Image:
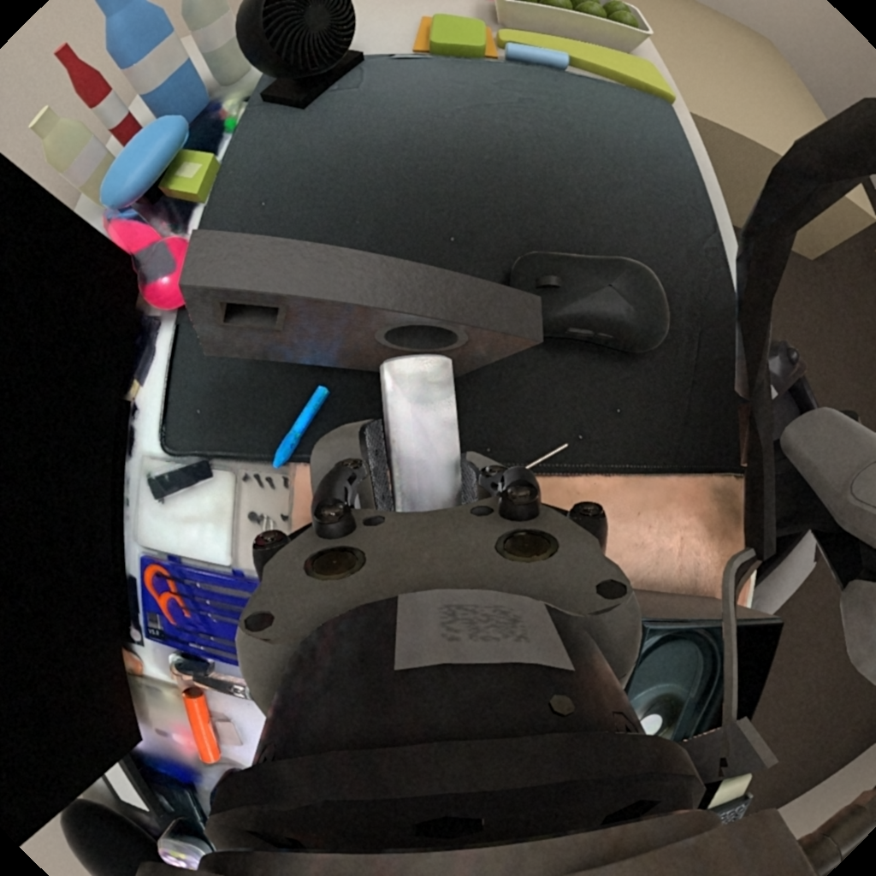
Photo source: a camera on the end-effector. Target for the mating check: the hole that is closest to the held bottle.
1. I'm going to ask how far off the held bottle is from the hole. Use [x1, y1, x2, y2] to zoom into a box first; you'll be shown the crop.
[310, 310, 560, 560]
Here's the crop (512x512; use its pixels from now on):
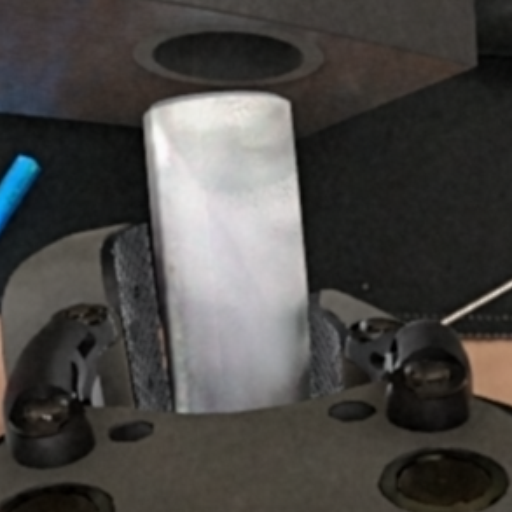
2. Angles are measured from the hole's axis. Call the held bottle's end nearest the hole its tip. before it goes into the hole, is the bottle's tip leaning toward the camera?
yes
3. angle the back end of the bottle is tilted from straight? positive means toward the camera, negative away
-6°
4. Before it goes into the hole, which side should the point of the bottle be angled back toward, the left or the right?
It should be angled back toward the right.
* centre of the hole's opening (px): [228, 58]
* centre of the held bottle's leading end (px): [215, 99]
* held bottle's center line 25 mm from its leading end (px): [225, 218]
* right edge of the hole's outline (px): [304, 61]
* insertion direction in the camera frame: [0.02, -1.00, 0.08]
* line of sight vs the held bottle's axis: 80°
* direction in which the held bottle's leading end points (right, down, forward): [-0.09, -1.00, -0.02]
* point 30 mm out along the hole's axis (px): [223, 199]
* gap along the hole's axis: 9 mm
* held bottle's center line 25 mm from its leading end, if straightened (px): [211, 218]
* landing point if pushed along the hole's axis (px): [216, 60]
